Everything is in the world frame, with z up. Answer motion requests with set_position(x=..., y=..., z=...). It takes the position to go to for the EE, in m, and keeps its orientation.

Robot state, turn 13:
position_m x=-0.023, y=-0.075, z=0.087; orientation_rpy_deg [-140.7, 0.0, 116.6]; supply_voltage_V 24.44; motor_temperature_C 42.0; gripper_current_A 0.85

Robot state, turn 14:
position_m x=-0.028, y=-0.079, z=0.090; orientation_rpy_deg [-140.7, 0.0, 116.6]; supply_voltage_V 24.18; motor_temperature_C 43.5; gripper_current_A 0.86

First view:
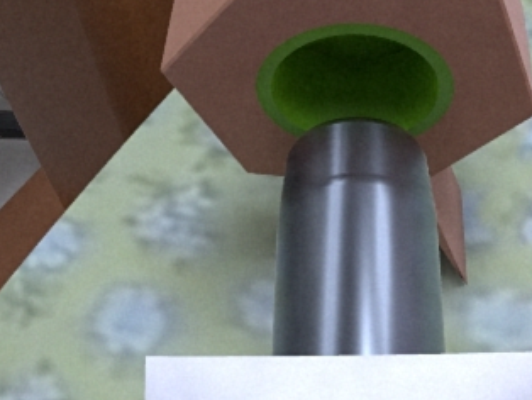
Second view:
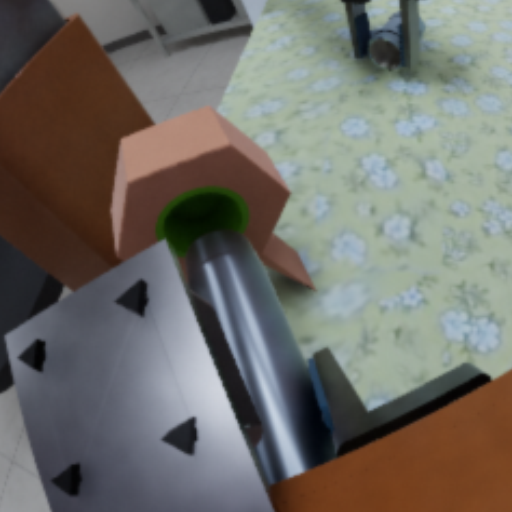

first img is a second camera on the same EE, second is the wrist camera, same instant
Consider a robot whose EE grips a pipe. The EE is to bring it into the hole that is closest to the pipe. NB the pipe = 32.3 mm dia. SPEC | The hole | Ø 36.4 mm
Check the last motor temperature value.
43.5 C
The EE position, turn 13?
x=-0.023, y=-0.075, z=0.087
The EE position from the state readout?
x=-0.028, y=-0.079, z=0.090
